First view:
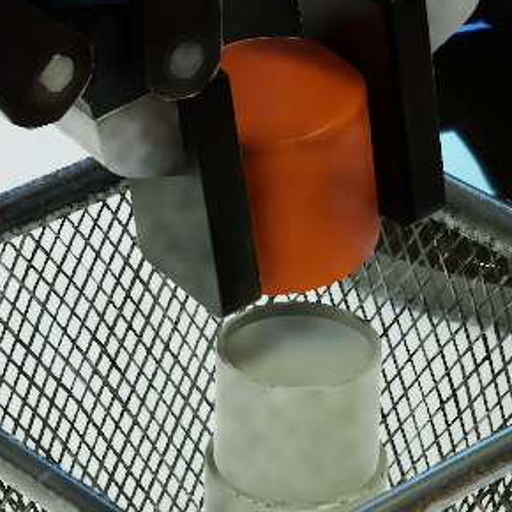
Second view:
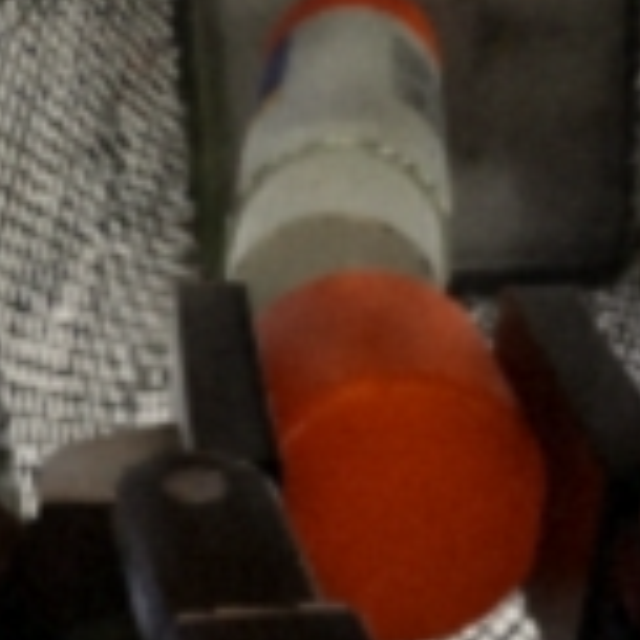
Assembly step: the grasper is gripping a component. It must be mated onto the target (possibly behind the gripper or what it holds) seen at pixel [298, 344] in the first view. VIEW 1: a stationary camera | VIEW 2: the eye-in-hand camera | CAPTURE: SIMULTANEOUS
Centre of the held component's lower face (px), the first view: x=282, y=235
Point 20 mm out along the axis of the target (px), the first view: x=302, y=223
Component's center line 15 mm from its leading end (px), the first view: x=272, y=149
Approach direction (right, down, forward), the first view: [0.00, 0.89, 0.46]
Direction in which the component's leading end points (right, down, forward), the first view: [0.11, 0.82, 0.56]
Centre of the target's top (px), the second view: x=332, y=317
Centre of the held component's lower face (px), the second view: x=355, y=401
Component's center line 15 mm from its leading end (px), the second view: x=379, y=469
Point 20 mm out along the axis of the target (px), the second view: x=326, y=399
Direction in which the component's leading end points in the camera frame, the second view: [0.01, -0.46, 0.89]
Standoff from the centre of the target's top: 18.6 mm
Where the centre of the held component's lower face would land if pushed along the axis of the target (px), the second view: x=358, y=325
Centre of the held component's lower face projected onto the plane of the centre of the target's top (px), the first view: x=279, y=347
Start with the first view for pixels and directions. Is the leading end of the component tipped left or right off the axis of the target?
Right
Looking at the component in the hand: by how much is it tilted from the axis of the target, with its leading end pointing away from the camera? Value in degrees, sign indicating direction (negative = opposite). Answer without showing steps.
7
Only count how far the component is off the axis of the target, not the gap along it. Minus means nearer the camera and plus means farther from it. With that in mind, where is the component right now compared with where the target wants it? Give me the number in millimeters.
-1.1 mm
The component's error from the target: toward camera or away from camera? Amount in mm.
Toward camera, 1.1 mm.
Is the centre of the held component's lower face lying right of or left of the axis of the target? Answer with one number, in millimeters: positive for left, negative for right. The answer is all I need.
2.7
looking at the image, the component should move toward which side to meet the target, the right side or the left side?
the right side
